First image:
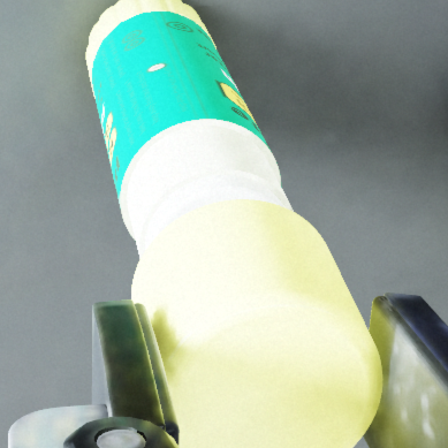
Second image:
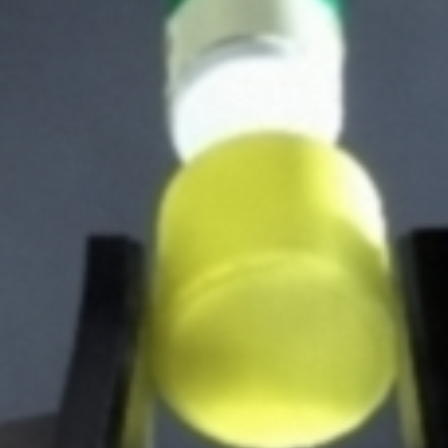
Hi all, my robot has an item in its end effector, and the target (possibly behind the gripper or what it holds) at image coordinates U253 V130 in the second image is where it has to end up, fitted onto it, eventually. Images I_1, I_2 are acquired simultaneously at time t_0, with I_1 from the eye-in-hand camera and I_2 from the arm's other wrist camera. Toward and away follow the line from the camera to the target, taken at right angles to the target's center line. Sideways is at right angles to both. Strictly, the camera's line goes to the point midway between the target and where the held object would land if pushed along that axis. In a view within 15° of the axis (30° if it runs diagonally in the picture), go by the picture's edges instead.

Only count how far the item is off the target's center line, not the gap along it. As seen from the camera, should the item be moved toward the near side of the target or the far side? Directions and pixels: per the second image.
near

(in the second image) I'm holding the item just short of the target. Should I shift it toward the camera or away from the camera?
I should shift it toward the camera.

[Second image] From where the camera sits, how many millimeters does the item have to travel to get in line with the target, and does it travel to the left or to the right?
2.3 mm, to the left

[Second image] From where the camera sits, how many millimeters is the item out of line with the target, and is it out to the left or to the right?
2.3 mm, to the right
